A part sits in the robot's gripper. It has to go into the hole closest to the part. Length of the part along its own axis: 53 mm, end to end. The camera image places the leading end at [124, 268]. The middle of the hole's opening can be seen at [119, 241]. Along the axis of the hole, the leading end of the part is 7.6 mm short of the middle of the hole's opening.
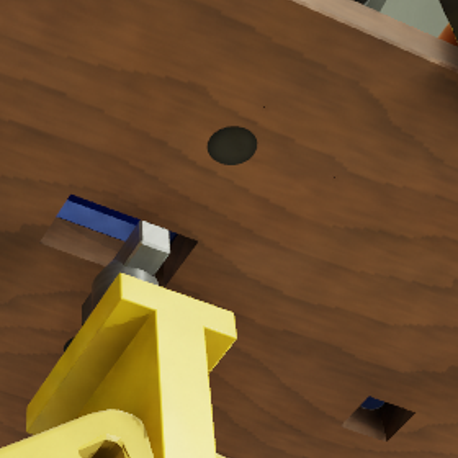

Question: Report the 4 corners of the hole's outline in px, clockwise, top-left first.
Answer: [70, 194], [197, 241], [164, 286], [40, 241]

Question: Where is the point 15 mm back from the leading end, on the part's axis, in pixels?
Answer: [127, 361]

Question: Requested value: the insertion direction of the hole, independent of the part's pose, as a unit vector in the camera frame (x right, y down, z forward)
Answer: [0.01, -0.61, 0.79]

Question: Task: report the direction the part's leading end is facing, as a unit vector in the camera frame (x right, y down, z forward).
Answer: [0.00, -0.60, 0.80]

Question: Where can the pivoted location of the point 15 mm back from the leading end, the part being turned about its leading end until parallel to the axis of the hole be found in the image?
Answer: [126, 362]

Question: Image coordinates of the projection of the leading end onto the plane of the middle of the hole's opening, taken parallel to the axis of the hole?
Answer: [123, 225]

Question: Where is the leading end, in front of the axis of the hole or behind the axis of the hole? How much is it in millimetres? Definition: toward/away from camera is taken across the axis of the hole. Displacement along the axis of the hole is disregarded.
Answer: 2.7 mm in front

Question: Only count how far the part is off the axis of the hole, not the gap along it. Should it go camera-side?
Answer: No.

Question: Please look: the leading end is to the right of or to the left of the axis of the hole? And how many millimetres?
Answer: 0.6 mm right
